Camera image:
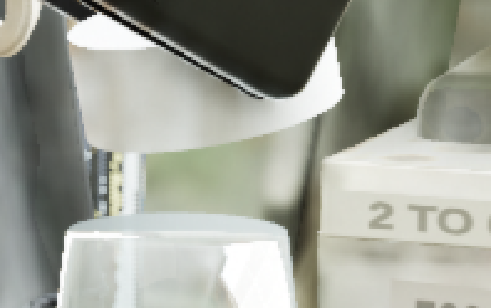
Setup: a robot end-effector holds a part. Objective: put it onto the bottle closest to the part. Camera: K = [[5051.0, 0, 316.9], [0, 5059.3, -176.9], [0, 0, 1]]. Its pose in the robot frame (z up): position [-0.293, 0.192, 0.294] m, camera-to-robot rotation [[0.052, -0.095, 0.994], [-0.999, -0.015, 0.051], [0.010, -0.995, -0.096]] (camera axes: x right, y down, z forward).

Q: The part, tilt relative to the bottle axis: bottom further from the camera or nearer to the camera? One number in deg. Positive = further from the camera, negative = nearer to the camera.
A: 4
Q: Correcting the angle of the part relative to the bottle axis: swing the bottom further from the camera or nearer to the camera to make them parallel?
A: nearer
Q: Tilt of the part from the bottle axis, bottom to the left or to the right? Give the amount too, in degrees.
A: 11 degrees right
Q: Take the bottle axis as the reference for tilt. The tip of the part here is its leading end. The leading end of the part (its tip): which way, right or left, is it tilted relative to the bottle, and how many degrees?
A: Right, 11°
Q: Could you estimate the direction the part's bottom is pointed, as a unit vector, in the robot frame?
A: [0.09, -0.18, -0.98]
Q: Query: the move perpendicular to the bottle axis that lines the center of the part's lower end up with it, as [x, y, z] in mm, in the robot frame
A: [-3.6, 3.9, 0.0]
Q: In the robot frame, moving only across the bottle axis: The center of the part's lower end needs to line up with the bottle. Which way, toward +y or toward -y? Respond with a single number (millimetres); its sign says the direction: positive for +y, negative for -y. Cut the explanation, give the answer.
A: 4
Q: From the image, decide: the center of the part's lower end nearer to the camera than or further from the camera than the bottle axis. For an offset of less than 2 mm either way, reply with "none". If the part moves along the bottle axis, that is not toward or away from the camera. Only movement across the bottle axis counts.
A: further
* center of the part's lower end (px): (214, 114)
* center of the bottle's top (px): (177, 231)
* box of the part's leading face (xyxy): [87, 78, 342, 152]
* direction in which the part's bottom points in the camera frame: [0.17, 0.97, 0.17]
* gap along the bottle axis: 13 mm
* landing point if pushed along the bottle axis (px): (213, 226)
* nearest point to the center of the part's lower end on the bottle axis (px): (177, 119)
